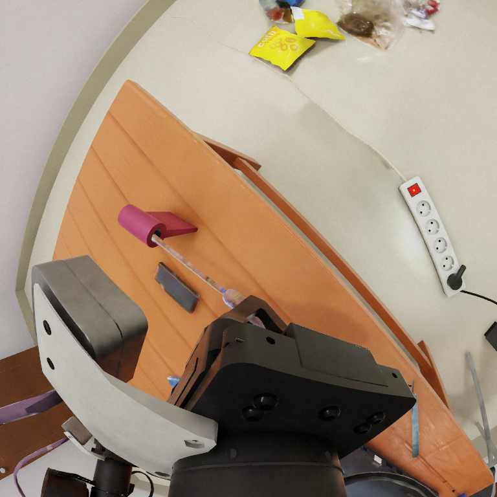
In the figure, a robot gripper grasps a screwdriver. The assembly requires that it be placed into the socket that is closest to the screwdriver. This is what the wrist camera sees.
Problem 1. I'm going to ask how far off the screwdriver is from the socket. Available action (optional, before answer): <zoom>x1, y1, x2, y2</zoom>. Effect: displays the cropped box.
<zoom>120, 190, 220, 290</zoom>
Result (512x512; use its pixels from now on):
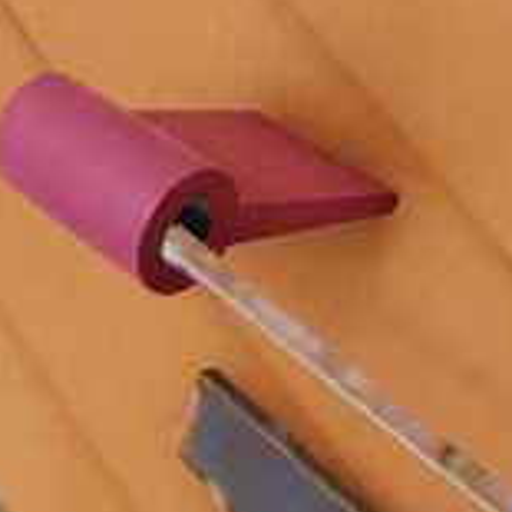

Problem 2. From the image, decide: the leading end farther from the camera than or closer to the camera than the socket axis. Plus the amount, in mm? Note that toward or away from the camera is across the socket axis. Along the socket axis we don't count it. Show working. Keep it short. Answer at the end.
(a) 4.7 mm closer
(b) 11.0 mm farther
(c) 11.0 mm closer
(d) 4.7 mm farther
Leading end at [168, 238], socket at [189, 233]
Gap along the axis ≈ 0.7 mm
Pushed straight in, it lands at [165, 236]
Its miss has a component of 18.7 px closer to the camera
Scale that way ≈ 3.98 px/mm
Offset = 18.7 / 3.98 = 4.7 mm
=> a

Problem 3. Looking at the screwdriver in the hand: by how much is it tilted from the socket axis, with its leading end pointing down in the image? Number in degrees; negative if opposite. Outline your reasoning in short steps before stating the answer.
Leading end at [168, 238]
50 mm back along its center line: [408, 431]
If it were straight, that would be at [417, 405]
The difference has a component of 27.0 px down in the image
At about 7.52 px/mm, that's 27.0 / 7.52 = 3.6 mm
Its tail end leans asin(3.6 / 50) = 4° that way, so its leading end points up in the image
=> -4

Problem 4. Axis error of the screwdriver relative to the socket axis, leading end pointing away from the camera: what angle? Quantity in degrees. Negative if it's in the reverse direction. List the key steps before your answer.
Leading end at [168, 238]
50 mm back along its center line: [408, 431]
If it were straight, that would be at [417, 405]
The difference has a component of 7.0 px farther from the camera
At about 3.15 px/mm, that's 7.0 / 3.15 = 2.2 mm
Its tail end leans asin(2.2 / 50) = 3° that way, so its leading end points closer to the camera
=> -3

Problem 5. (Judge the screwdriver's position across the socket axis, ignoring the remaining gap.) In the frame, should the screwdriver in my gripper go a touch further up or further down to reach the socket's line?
up
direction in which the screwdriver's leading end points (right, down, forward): [-0.80, -0.53, 0.28]
